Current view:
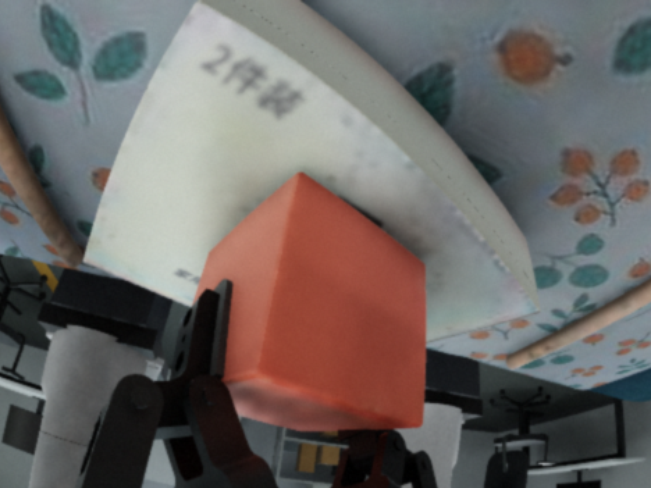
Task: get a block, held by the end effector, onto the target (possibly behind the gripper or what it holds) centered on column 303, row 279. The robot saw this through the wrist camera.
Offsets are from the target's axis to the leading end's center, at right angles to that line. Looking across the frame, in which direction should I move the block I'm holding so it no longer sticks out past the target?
To the left.
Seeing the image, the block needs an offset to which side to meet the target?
The left
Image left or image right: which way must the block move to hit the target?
Image left
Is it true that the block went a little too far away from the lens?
No
